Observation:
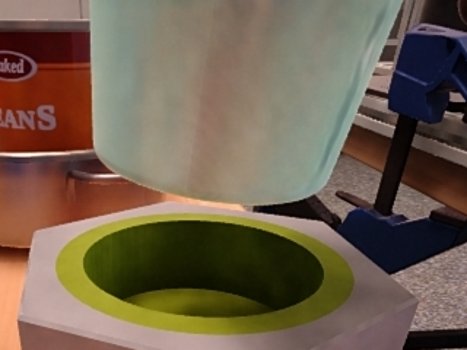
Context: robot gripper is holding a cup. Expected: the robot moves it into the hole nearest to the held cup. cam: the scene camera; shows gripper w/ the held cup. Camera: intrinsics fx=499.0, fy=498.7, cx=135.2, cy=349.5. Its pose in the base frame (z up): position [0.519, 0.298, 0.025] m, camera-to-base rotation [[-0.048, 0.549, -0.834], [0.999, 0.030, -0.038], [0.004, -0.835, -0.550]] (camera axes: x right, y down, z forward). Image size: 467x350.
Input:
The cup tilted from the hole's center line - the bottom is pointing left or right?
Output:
Left

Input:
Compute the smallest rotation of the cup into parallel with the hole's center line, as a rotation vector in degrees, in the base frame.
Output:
[6, -3, 0]

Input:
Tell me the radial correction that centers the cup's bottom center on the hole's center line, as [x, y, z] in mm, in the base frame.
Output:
[0.8, 0.0, 0.0]

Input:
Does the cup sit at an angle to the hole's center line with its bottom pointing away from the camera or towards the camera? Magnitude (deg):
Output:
3 deg away

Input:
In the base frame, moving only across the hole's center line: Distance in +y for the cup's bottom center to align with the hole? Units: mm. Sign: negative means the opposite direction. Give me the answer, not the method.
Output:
0.0

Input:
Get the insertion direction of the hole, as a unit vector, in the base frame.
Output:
[0.00, 0.00, -1.00]
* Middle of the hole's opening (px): (200, 259)
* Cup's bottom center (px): (207, 165)
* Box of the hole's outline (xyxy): [82, 220, 323, 317]
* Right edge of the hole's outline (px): (322, 266)
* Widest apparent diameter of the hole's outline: 241 px
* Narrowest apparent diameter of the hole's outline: 96 px
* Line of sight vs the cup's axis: 74 deg
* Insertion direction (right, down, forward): [0.00, 0.83, 0.55]
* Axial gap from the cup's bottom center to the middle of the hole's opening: 15.8 mm
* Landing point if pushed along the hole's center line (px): (200, 257)
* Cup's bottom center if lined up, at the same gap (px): (208, 167)
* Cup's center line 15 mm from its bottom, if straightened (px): (216, 58)
